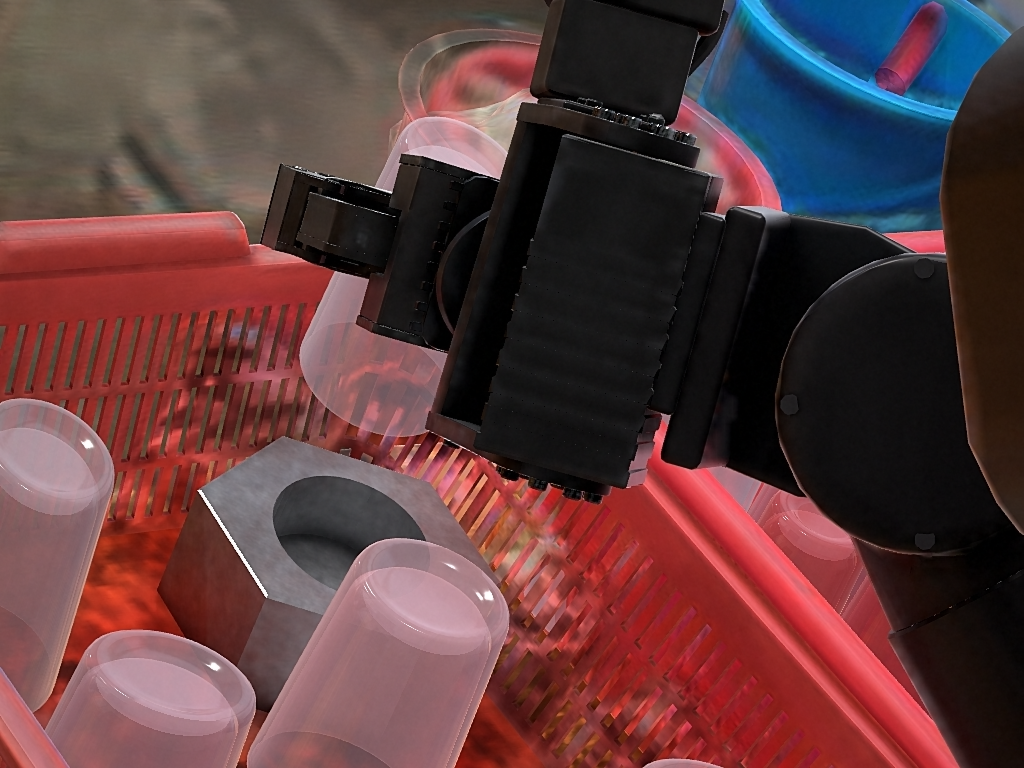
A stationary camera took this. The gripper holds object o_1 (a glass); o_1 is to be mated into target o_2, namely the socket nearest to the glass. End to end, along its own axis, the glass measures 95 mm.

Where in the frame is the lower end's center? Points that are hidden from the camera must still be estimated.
(374, 378)
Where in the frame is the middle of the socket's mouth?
(351, 536)
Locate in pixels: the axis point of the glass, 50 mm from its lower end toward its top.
(423, 264)
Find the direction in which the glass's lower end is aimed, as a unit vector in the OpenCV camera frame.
[-0.35, 0.77, 0.54]
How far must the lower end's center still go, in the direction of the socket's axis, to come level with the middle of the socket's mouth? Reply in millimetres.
52.6 mm
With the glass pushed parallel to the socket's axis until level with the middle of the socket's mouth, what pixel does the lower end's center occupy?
(324, 495)
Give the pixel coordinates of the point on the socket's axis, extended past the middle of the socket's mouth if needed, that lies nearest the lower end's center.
(403, 419)
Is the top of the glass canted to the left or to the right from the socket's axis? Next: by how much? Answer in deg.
left, 0.1°
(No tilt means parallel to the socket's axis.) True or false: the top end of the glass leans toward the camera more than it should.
True
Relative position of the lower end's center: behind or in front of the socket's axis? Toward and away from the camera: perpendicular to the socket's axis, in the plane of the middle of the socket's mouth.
behind
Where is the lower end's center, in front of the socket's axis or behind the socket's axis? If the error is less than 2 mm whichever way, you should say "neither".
behind
